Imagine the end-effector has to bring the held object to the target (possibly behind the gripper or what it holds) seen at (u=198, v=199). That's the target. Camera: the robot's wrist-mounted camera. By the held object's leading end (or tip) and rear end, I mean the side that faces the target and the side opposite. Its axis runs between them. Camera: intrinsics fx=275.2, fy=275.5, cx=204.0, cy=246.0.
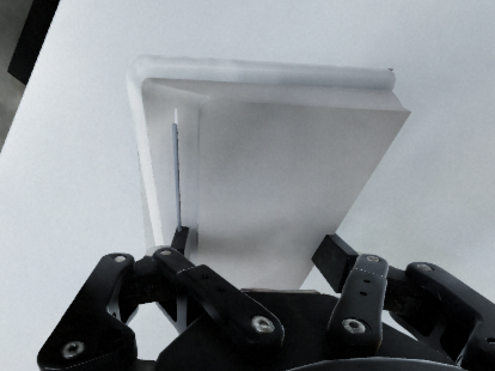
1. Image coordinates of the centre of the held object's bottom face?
(233, 221)
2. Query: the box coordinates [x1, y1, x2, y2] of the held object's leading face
[121, 52, 396, 290]
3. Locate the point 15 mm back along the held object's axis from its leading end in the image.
(234, 240)
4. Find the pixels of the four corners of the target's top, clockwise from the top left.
(129, 68), (270, 73), (244, 285), (149, 285)
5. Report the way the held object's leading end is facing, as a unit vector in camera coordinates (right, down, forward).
[0.00, -0.80, 0.60]
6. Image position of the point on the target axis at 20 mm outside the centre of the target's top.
(198, 208)
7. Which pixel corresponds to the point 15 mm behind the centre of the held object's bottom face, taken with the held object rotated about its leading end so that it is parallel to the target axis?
(236, 232)
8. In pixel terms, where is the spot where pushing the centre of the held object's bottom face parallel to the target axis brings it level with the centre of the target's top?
(224, 192)
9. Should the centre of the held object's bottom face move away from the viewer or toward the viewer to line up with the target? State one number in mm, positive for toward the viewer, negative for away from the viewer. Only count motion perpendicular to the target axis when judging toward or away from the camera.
-1.8
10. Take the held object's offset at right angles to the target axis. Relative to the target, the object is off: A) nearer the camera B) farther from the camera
A
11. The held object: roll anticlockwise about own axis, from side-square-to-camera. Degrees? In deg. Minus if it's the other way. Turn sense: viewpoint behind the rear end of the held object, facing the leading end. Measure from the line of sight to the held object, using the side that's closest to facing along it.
-9.7
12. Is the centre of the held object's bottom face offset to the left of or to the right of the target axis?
Right
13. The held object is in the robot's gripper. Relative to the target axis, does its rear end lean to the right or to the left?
Left
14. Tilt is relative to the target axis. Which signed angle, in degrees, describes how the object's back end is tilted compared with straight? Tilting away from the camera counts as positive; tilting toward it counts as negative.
+23.0°
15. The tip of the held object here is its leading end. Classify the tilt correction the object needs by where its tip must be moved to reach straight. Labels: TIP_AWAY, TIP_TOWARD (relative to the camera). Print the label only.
TIP_AWAY
